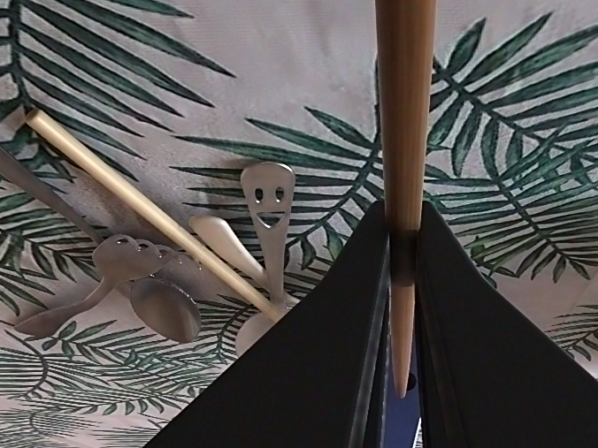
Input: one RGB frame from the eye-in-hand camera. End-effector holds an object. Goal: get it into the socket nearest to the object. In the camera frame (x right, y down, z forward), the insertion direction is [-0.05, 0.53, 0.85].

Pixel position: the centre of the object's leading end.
(400, 394)

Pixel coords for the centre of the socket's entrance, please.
(407, 381)

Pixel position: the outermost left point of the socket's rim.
(397, 381)

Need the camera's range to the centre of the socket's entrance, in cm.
25.8 cm

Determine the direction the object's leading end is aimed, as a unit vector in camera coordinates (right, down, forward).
[-0.04, 0.46, 0.89]

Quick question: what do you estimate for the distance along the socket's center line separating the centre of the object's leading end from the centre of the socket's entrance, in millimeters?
4.9 mm

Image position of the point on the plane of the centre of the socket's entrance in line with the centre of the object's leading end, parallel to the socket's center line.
(400, 397)

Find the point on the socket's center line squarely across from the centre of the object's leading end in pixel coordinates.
(407, 377)

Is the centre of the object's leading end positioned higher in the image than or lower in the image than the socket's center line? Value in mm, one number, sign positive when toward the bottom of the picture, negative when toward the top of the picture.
6.2

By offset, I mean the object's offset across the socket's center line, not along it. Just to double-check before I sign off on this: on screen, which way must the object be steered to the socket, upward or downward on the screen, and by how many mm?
Upward, 6.2 mm

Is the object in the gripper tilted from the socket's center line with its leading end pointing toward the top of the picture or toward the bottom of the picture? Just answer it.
Up

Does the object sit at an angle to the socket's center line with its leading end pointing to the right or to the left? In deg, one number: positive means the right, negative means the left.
0

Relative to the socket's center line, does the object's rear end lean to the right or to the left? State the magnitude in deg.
0°
